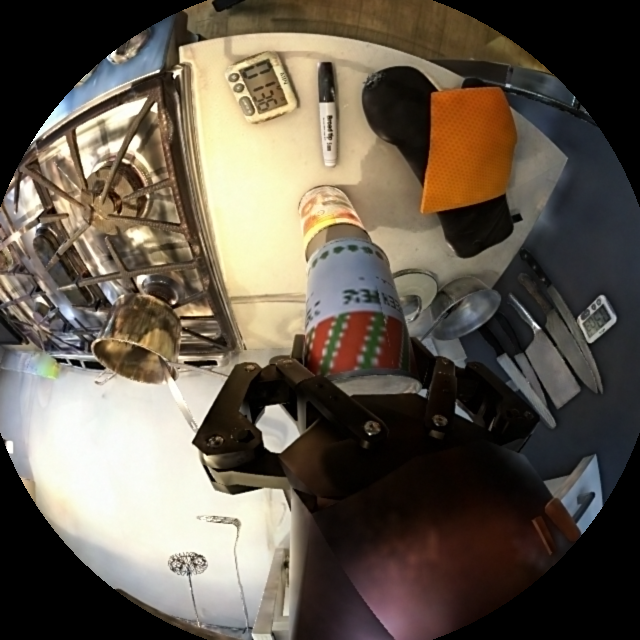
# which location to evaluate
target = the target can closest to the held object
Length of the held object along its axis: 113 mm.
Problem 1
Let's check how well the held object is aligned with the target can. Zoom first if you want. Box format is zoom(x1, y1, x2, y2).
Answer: zoom(110, 130, 450, 470)
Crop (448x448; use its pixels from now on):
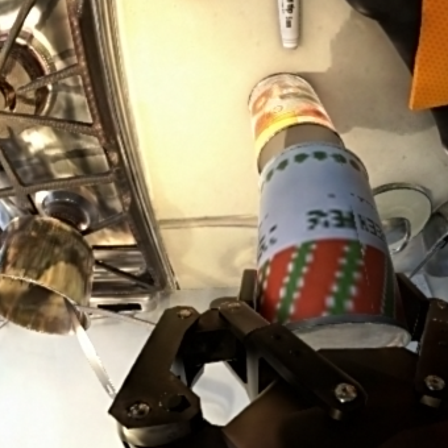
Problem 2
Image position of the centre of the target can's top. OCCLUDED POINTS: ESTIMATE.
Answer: (302, 161)
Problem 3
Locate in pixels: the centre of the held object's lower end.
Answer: (314, 187)
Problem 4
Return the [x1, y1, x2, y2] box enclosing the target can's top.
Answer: [256, 123, 346, 194]
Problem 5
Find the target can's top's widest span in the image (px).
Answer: 91 px
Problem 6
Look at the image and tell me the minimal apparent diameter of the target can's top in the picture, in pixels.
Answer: 70 px
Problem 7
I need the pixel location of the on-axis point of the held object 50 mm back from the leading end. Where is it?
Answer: (321, 245)
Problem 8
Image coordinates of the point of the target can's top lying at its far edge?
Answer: (312, 192)
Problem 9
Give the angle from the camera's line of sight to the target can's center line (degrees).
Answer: 40°
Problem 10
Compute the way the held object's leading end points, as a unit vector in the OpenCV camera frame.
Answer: [0.00, -0.80, 0.60]
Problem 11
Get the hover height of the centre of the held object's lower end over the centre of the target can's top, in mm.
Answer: 48.9 mm
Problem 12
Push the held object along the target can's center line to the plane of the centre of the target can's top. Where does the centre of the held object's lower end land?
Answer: (300, 146)
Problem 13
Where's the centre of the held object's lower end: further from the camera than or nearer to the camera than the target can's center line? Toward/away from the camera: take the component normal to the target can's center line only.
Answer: Nearer
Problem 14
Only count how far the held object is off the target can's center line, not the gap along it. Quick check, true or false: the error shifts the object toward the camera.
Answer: True
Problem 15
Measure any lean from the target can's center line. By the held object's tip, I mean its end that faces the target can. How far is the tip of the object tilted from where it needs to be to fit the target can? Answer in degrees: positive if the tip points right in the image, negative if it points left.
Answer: +7°
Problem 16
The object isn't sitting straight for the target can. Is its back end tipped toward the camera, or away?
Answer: Toward
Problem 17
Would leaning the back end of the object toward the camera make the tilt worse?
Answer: Yes
